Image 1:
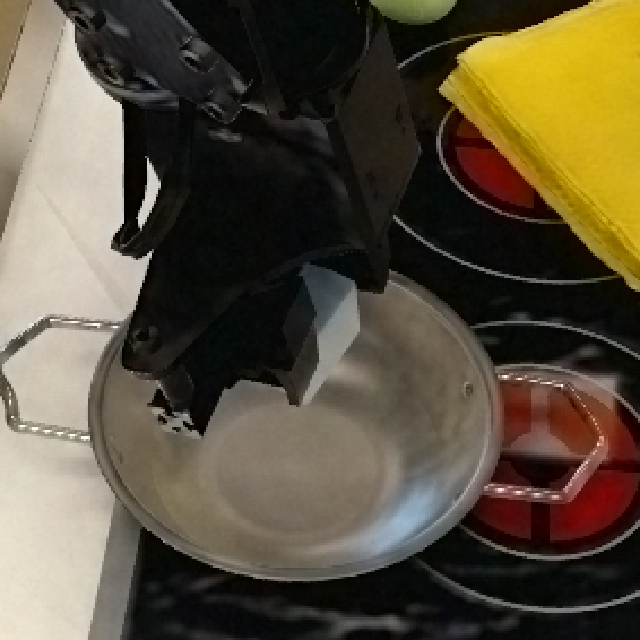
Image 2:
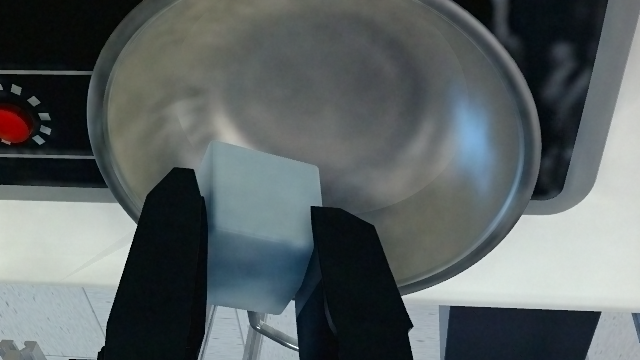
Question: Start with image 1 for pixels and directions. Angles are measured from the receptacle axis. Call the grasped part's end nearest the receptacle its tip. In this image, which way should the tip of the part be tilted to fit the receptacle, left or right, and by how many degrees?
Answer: Left, 4 degrees
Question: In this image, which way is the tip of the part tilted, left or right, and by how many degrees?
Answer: Right, 4 degrees
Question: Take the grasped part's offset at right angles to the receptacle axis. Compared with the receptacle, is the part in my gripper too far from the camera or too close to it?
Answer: It's too far from the camera.
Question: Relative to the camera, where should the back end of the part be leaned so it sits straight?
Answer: Away from the camera
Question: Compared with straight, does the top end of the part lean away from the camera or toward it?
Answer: toward
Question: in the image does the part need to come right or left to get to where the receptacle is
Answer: right
